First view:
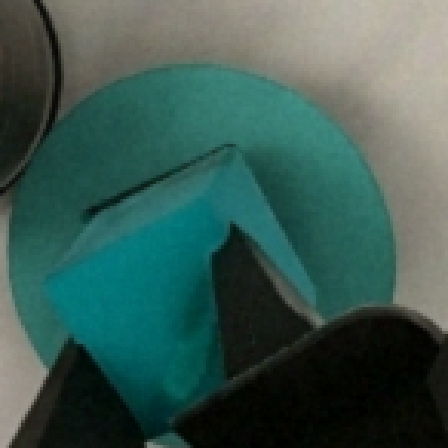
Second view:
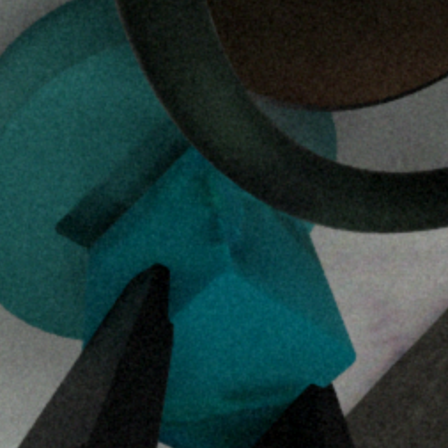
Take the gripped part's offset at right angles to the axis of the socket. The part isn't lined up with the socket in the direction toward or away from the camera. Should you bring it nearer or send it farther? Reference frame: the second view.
Nearer

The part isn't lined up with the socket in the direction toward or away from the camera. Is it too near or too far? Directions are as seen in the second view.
Too far

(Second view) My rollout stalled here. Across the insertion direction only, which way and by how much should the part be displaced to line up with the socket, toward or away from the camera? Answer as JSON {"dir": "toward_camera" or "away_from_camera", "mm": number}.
{"dir": "toward_camera", "mm": 3.5}

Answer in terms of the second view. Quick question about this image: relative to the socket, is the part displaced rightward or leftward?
It's displaced rightward.

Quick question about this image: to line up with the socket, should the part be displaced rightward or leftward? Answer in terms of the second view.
It should be displaced leftward.

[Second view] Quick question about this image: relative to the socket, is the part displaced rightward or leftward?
It's displaced rightward.

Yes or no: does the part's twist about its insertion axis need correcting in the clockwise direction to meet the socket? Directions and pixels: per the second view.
Yes

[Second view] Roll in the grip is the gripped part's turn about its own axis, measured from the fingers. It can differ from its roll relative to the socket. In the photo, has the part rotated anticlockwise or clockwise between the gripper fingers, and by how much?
It has rotated 9° clockwise between the fingers.

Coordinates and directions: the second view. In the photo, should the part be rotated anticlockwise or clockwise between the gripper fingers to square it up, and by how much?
It should be rotated 9° anticlockwise between the fingers.

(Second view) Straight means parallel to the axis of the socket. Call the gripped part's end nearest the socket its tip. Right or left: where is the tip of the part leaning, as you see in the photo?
right

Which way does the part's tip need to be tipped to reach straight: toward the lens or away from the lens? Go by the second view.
Toward the lens, by 7°.
